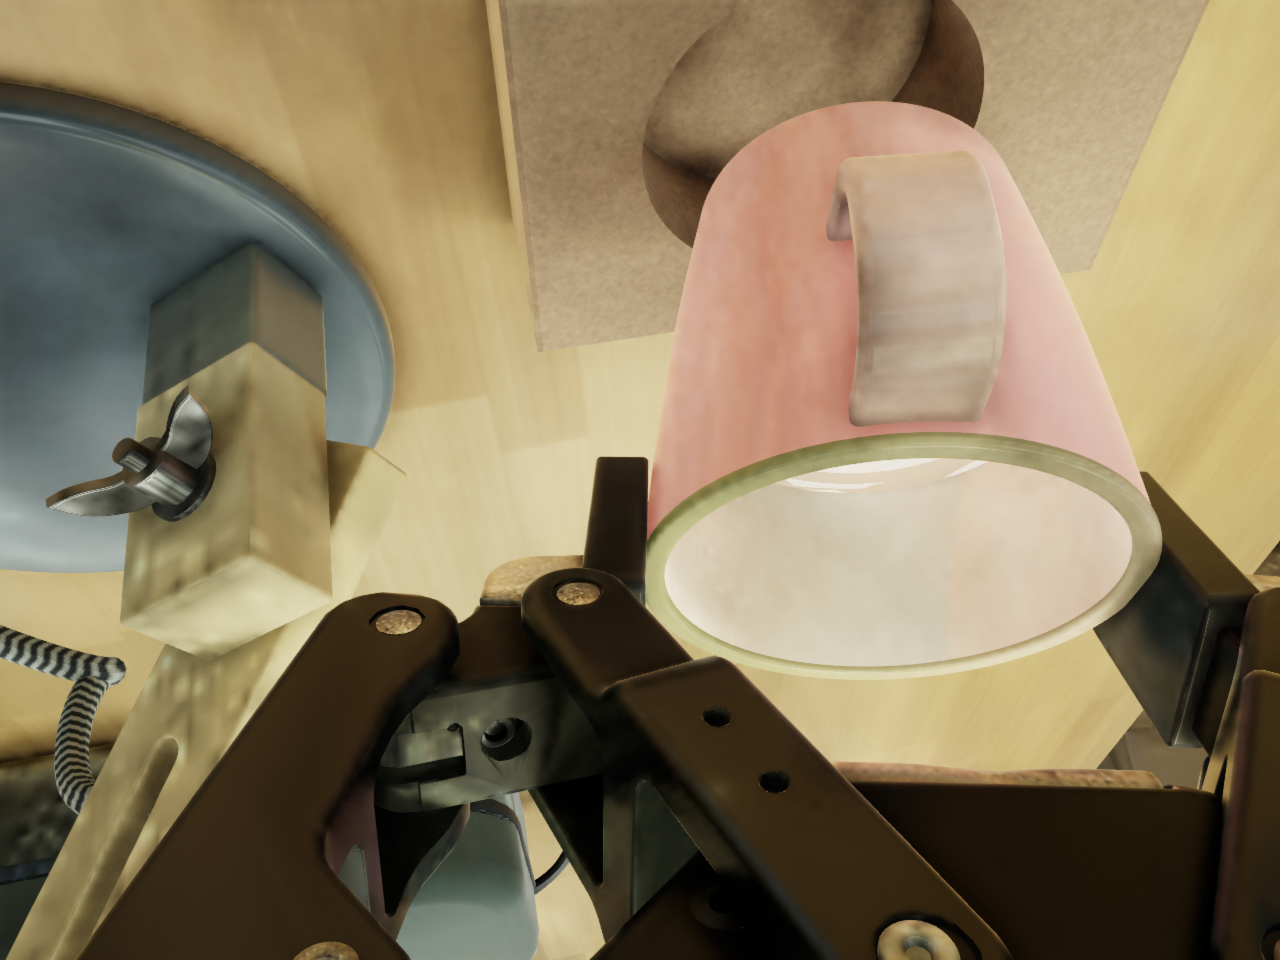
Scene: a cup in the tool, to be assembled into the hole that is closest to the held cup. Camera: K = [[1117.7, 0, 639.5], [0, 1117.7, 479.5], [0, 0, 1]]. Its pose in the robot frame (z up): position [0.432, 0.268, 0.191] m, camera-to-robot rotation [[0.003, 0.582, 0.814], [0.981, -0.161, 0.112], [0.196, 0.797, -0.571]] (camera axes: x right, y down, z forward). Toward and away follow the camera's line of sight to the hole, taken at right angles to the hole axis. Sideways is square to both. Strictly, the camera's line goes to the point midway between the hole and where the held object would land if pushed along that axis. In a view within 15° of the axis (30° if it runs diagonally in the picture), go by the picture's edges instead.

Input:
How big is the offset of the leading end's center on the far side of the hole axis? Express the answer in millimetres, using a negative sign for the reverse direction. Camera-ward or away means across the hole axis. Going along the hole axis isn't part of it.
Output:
1
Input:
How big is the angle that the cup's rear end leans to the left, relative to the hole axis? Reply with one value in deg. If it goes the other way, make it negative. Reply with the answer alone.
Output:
12.9
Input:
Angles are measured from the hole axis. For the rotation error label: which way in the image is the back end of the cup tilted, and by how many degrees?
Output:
Left, 12.9°
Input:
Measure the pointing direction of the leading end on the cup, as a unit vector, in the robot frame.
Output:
[-0.06, 0.22, -0.97]
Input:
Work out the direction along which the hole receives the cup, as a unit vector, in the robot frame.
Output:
[0.00, 0.00, -1.00]
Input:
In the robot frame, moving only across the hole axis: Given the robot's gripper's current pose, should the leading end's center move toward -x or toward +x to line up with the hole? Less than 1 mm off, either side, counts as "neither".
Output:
neither
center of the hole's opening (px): (813, 136)
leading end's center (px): (852, 220)
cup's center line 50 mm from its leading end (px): (879, 479)
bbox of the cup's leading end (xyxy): [700, 95, 1010, 319]
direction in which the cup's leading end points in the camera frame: [0.03, -0.85, 0.53]
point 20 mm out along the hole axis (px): (848, 212)
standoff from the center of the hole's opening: 21 mm
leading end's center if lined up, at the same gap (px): (850, 217)
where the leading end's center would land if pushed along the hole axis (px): (815, 138)
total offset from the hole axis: 1 mm
